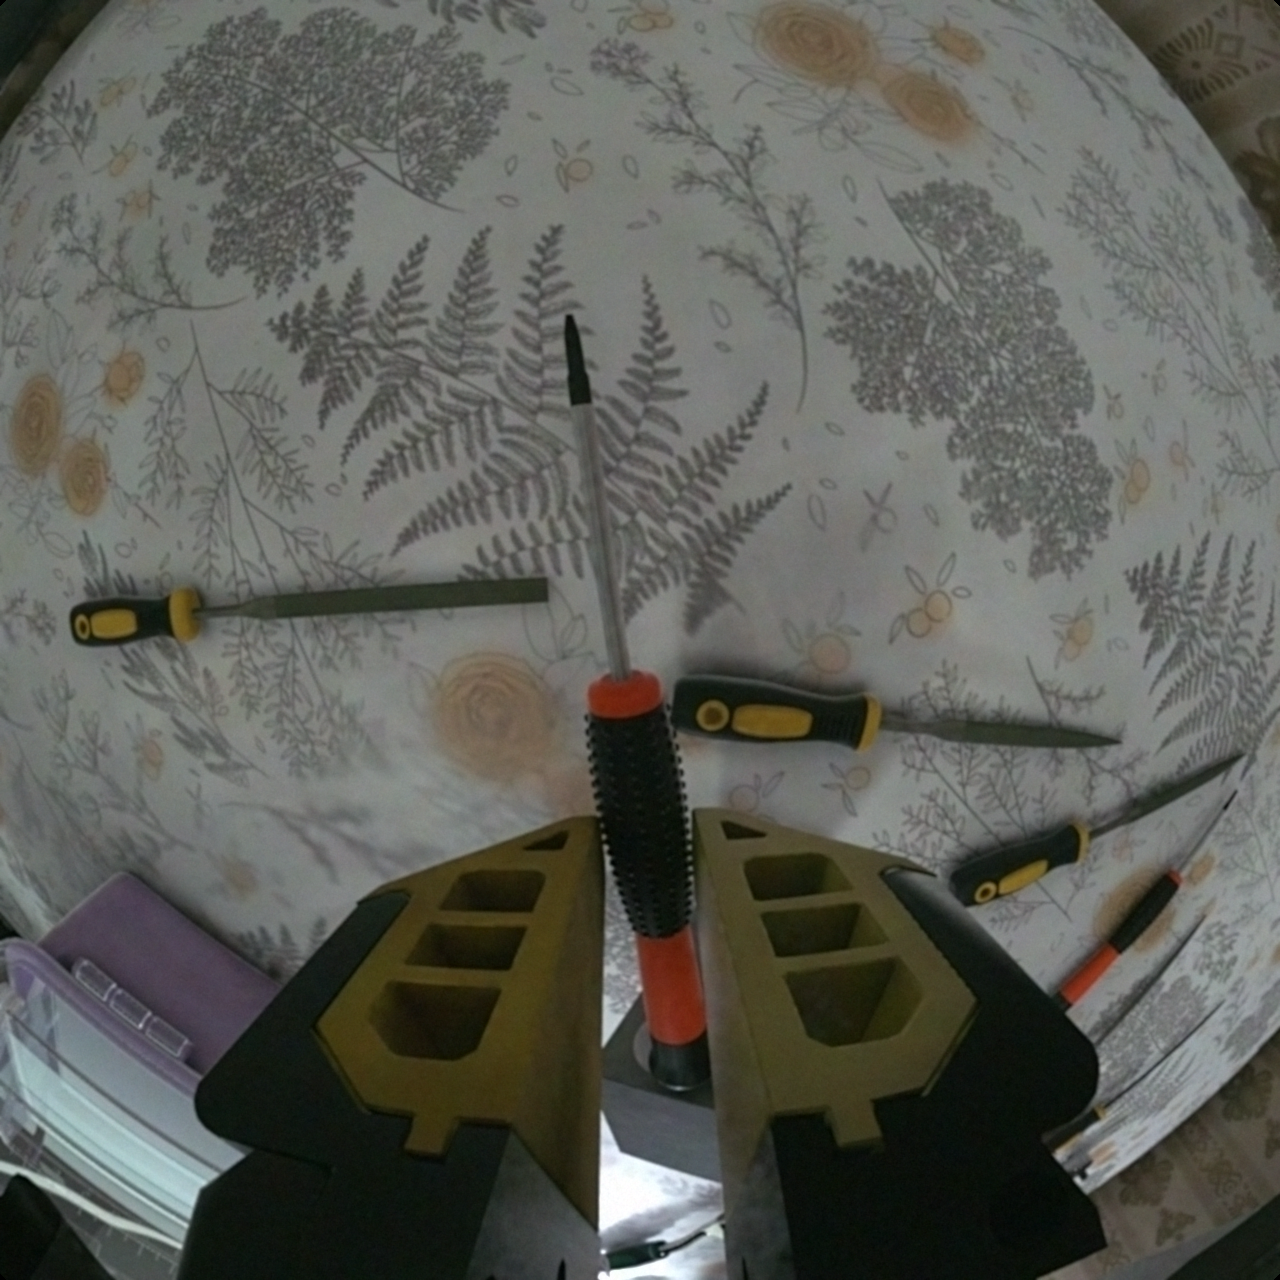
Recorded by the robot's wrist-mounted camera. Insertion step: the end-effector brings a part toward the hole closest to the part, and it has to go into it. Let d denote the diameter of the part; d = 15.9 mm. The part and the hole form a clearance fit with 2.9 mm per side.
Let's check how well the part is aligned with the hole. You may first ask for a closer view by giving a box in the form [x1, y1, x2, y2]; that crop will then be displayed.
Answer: [500, 940, 800, 1240]
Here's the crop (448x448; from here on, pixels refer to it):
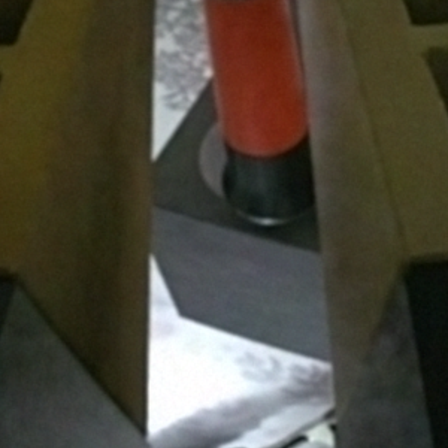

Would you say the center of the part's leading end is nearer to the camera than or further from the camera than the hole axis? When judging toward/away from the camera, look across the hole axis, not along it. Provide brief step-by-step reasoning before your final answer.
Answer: Leading end at (275, 183), hole at (274, 150)
Gap along the axis ≈ 2.1 mm
Pushed straight in, it lands at (276, 191)
Its miss has a component of 40.4 px nearer to the camera
Scale that way ≈ 4.79 px/mm
Offset = 40.4 / 4.79 = 8.4 mm
Answer: Nearer

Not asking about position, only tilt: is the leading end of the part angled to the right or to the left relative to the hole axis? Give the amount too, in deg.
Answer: 2° left

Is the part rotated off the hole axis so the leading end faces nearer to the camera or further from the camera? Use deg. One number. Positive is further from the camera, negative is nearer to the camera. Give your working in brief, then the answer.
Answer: Leading end at (275, 183)
30 mm back along its center line: (255, 65)
If it were straight, that would be at (246, 56)
The difference has a component of 10.4 px nearer to the camera
At about 5.27 px/mm, that's 10.4 / 5.27 = 2.0 mm
Its tail end leans asin(2.0 / 30) = 4° that way, so its leading end points further from the camera
Answer: +4

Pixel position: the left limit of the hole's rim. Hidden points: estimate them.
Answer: (206, 163)

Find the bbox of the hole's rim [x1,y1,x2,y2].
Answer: [207, 101, 342, 203]

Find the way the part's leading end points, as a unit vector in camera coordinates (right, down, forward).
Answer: [0.13, 0.94, 0.31]
